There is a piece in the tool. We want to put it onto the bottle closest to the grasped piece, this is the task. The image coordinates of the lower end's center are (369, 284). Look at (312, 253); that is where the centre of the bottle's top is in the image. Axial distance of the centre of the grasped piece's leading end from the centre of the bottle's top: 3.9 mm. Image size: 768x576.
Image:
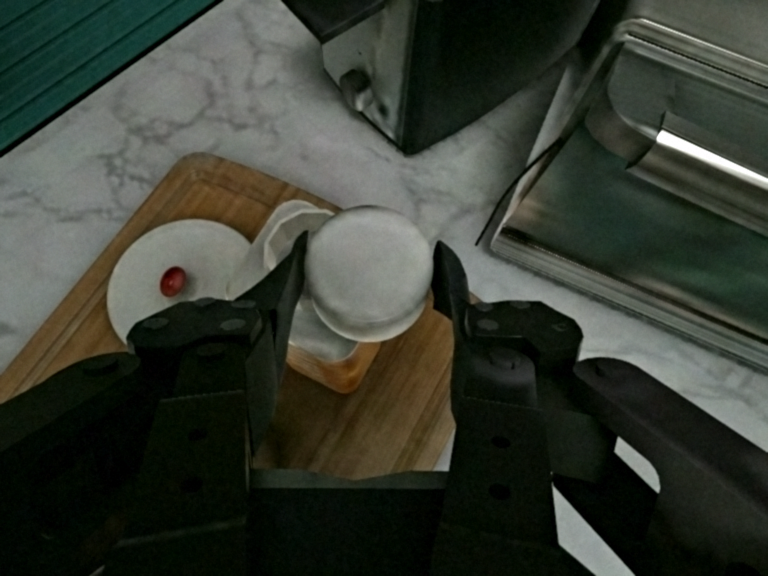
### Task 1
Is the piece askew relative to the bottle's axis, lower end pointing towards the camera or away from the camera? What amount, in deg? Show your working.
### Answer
If it were straight, the piece would be seen about 18° from end-on
It's seen about 19° from end-on
Its tail end leans 19 - 18 = 1° away from the camera, so its lower end points towards the camera
Answer: towards, 1°

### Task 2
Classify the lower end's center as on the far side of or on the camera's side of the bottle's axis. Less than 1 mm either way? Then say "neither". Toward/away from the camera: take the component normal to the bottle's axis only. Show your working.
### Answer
Lower end at (369, 284), bottle at (312, 253)
Gap along the axis ≈ 3.9 mm
Pushed straight on, it lands at (369, 287)
Its miss has a component of 40.9 px towards the camera
Scale that way ≈ 2.55 px/mm
Offset = 40.9 / 2.55 = 16.0 mm
Answer: camera's side

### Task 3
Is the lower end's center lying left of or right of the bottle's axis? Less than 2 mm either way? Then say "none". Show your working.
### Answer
Lower end at (369, 284), bottle at (312, 253)
Gap along the axis ≈ 3.9 mm
Pushed straight on, it lands at (369, 287)
Its miss has a component of 52.2 px right
Scale that way ≈ 2.73 px/mm
Offset = 52.2 / 2.73 = 19.1 mm
Answer: right

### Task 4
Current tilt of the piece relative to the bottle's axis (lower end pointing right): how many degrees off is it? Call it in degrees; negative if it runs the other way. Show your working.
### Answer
Lower end at (369, 284)
20 mm back along its center line: (369, 264)
If it were straight, that would be at (370, 264)
The difference has a component of 0.7 px left
At about 3.13 px/mm, that's 0.7 / 3.13 = 0.2 mm
Its tail end leans asin(0.2 / 20) = 1° that way, so its lower end points right
Answer: 1
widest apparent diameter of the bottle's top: 100 px
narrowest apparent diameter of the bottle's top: 91 px
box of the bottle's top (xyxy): [263, 209, 361, 299]
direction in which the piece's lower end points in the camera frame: [-0.03, 0.31, 0.95]
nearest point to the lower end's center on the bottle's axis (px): (311, 249)
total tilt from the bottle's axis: 1°
